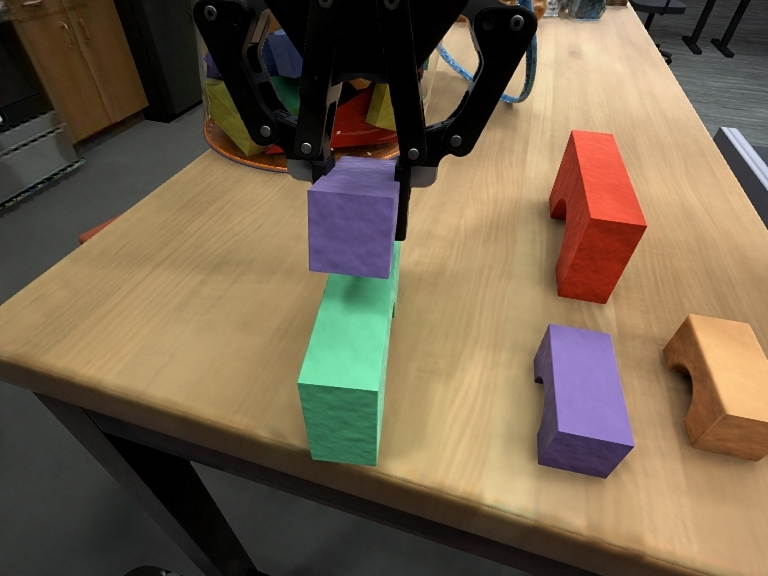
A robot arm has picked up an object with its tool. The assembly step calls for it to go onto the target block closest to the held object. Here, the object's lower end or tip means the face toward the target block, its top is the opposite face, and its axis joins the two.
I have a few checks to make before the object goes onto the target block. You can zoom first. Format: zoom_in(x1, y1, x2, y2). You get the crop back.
zoom_in(150, 170, 510, 530)
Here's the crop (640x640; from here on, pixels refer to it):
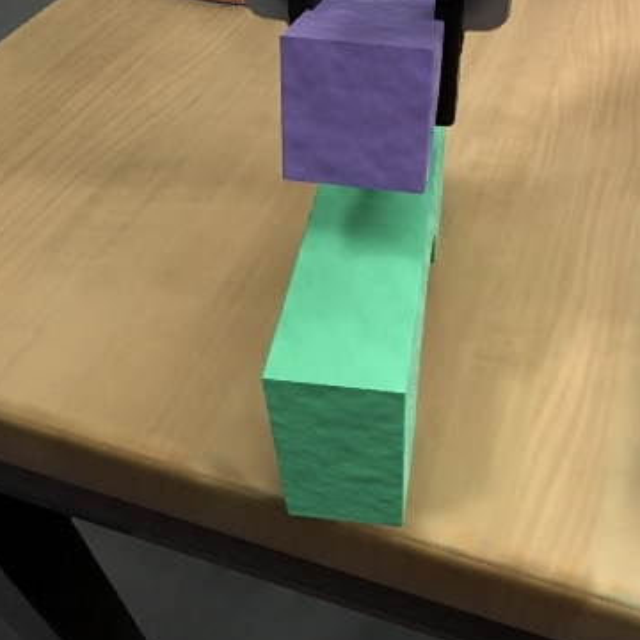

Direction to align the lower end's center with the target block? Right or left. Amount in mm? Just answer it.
left, 0.1 mm

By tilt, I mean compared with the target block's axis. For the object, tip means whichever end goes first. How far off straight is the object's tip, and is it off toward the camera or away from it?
15°, toward the camera

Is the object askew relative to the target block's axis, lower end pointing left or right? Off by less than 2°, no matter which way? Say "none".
left

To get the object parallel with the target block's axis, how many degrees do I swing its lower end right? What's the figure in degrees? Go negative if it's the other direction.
3

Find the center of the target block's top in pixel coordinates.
(375, 187)

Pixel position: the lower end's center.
(375, 132)

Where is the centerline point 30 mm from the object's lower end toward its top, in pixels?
(379, 32)

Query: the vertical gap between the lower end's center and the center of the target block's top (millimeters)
21.6 mm

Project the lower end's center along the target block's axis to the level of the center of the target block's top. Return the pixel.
(376, 187)
